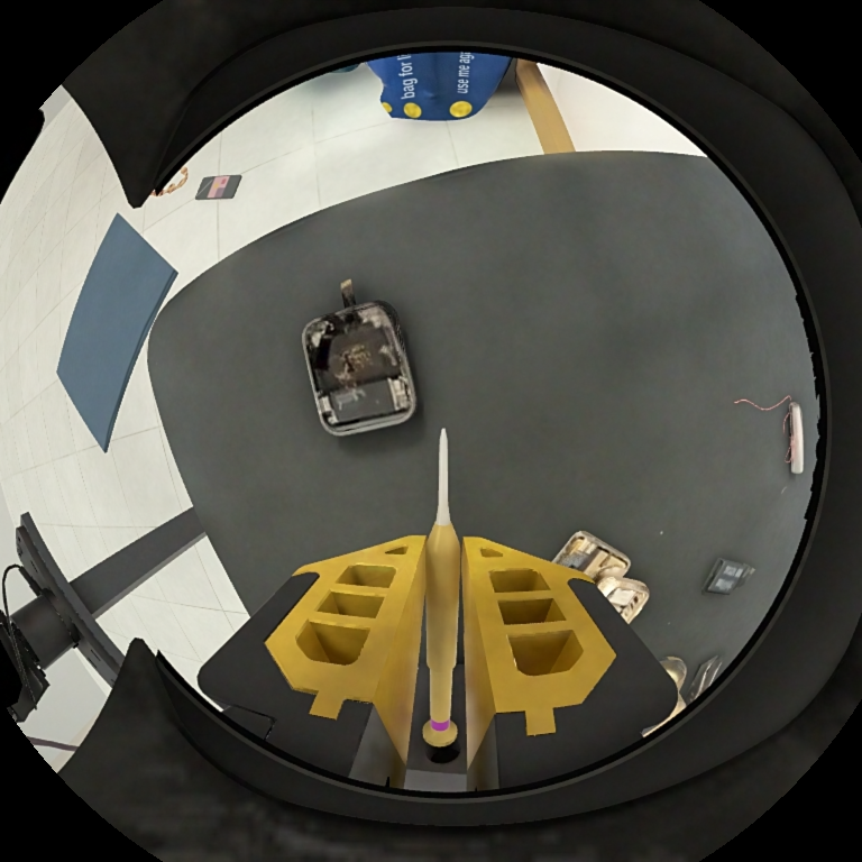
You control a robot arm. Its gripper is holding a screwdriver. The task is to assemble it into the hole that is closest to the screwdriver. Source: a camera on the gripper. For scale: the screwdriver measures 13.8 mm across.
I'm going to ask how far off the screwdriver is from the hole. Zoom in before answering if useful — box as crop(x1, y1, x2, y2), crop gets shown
crop(360, 670, 500, 810)
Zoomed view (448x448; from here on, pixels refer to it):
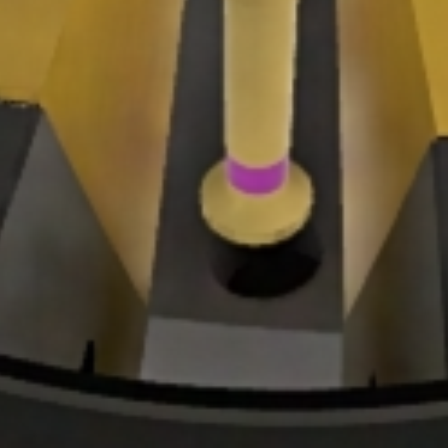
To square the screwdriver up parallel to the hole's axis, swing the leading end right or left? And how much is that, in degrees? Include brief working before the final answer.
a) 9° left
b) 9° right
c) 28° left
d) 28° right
Leading end at (256, 206)
30 mm back along its center line: (259, 80)
If it were straight, that would be at (216, 85)
The difference has a component of 42.1 px right
At about 8.87 px/mm, that's 42.1 / 8.87 = 4.7 mm
Its tail end leans asin(4.7 / 30) = 9° that way, so its leading end points left
Final answer: b
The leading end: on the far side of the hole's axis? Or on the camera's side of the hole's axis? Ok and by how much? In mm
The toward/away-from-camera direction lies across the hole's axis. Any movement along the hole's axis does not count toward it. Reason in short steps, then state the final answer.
Leading end at (256, 206), hole at (265, 253)
Gap along the axis ≈ 7.4 mm
Pushed straight in, it lands at (264, 230)
Its miss has a component of 22.0 px away from the camera
Scale that way ≈ 5.81 px/mm
Offset = 22.0 / 5.81 = 3.8 mm
Final answer: far side, 3.8 mm
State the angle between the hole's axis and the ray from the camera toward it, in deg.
29°
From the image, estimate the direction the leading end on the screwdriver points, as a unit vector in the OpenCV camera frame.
[0.00, 0.99, 0.15]
